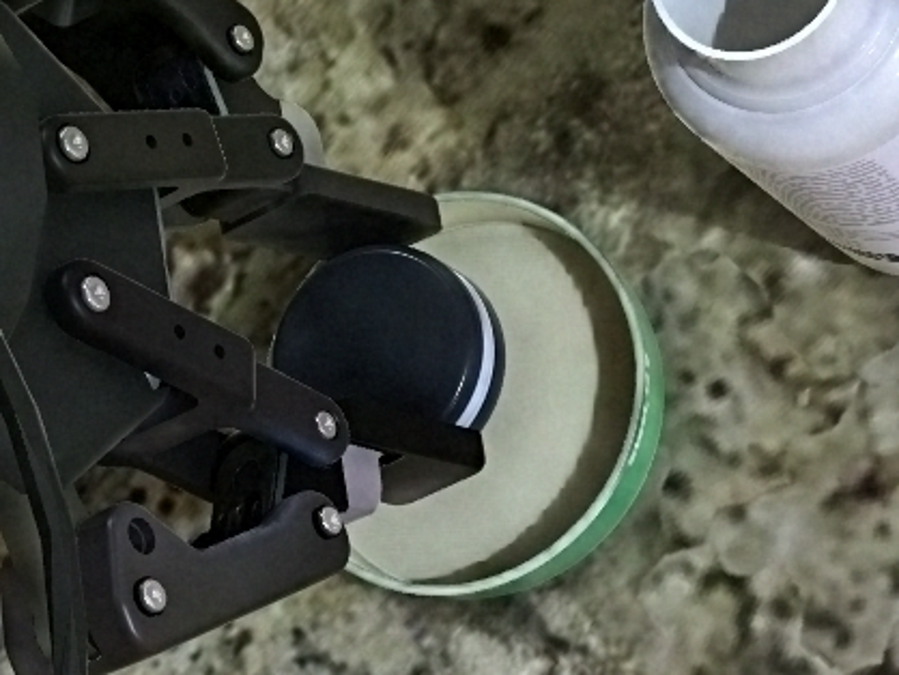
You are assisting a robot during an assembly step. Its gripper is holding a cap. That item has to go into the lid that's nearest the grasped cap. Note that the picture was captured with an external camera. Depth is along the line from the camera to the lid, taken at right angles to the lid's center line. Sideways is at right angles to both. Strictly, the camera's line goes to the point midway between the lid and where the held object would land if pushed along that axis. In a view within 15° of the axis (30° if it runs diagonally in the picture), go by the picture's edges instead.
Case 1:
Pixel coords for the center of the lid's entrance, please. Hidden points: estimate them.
[446, 390]
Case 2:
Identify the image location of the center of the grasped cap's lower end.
[402, 369]
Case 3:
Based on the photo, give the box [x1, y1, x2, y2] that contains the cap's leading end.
[302, 260, 506, 479]
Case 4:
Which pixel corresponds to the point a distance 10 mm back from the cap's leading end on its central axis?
[379, 356]
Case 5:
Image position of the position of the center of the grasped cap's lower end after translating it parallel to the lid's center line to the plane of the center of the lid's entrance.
[407, 371]
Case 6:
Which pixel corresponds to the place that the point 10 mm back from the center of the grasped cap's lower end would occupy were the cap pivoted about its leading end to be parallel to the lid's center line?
[380, 357]
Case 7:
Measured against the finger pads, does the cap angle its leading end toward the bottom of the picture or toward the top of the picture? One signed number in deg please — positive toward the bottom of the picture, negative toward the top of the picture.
0
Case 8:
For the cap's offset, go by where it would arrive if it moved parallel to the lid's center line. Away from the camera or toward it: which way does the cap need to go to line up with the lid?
toward
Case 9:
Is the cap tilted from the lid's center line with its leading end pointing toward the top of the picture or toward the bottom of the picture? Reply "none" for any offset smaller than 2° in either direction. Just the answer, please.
none
